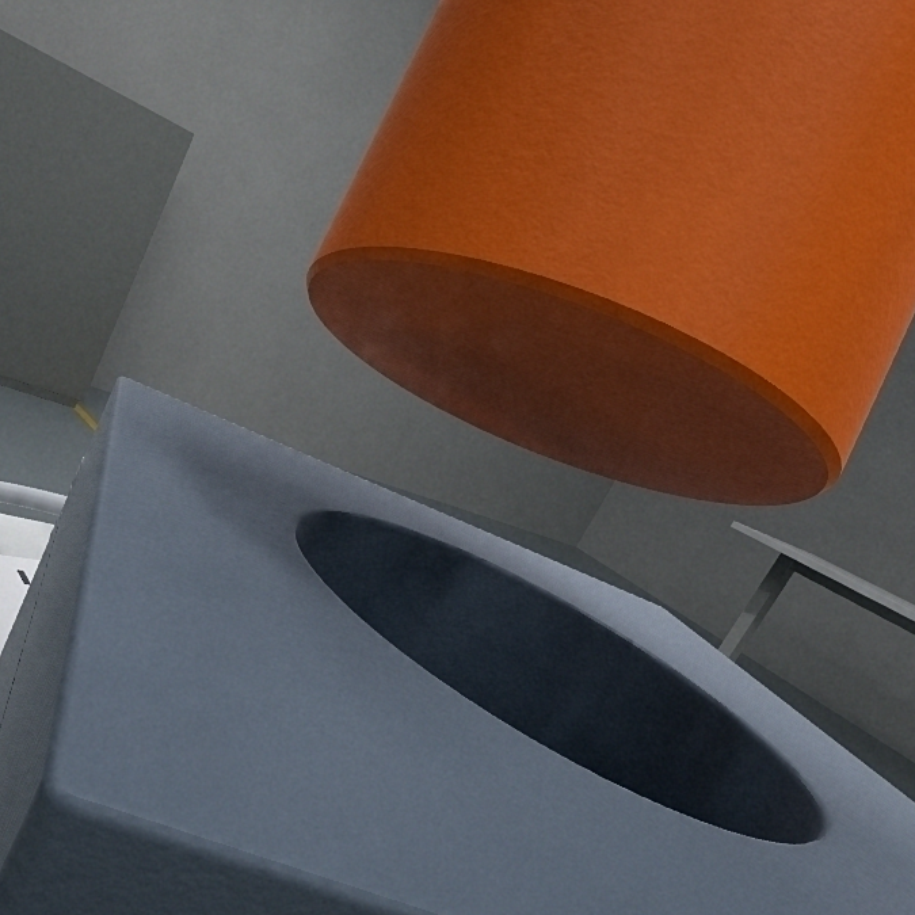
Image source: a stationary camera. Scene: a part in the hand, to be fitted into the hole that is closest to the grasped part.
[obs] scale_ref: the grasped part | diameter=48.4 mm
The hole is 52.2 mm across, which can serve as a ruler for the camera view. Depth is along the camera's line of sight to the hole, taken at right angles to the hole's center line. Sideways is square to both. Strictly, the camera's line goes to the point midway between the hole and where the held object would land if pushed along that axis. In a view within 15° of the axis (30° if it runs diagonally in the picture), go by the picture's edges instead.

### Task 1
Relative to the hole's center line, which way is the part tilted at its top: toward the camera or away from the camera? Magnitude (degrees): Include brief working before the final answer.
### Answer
If it were straight, the part would be seen about 90° from end-on
It's seen about 106° from end-on
Its top leans 106 - 90 = 16° away from the camera, so its leading end points toward the camera
=> Away, 16°
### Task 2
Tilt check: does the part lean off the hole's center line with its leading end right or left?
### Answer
Right
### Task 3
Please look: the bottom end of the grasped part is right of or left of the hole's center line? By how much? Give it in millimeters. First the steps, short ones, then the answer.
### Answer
Leading end at (538, 394), hole at (540, 642)
Gap along the axis ≈ 21.3 mm
Pushed straight in, it lands at (431, 589)
Its miss has a component of 120.8 px left
Scale that way ≈ 10.74 px/mm
Offset = 120.8 / 10.74 = 11.2 mm
=> Left, 11.2 mm
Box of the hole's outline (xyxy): [297, 512, 823, 842]
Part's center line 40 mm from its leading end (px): (718, 15)
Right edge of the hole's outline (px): (819, 800)
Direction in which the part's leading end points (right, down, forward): [-0.44, 0.90, -0.04]
